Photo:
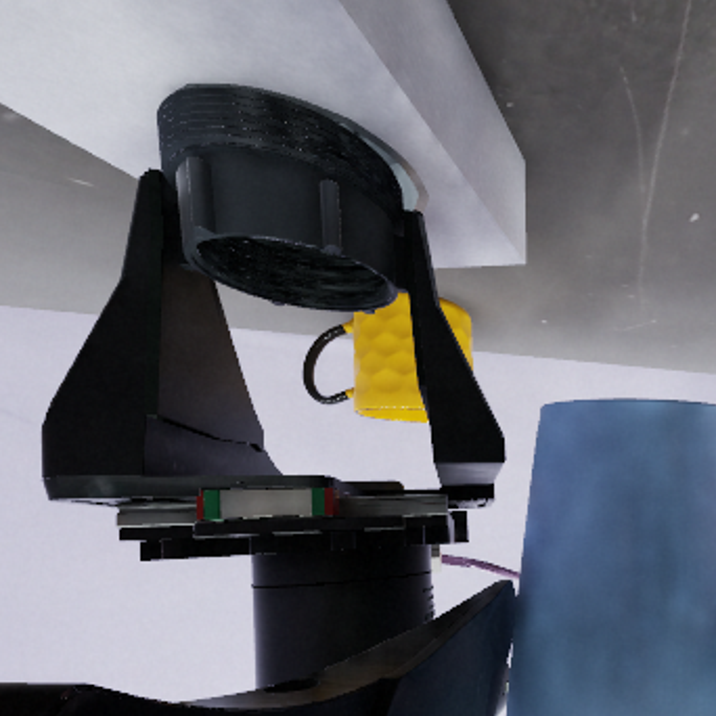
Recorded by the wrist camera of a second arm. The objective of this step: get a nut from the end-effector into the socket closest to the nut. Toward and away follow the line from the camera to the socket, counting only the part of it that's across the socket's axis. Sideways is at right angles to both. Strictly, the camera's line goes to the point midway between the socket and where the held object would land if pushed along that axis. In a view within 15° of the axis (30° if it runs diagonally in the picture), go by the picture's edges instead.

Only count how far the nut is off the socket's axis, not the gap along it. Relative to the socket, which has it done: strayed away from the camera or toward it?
toward

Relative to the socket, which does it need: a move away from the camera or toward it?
away

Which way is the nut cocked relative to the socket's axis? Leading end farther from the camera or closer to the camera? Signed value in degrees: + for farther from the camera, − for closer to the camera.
+1.2

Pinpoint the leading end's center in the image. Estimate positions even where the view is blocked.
[293, 164]

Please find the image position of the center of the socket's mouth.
[310, 174]

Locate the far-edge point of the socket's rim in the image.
[311, 219]

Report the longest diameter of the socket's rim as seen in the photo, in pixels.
255 px

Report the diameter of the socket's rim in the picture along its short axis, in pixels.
102 px

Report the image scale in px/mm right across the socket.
4.2

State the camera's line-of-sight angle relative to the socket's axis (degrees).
62.8°

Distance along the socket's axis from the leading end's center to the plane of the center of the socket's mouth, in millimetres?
1 mm

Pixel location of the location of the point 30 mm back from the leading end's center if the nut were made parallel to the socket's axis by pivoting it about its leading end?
[298, 272]

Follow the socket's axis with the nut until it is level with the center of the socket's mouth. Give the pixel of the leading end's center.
[292, 162]
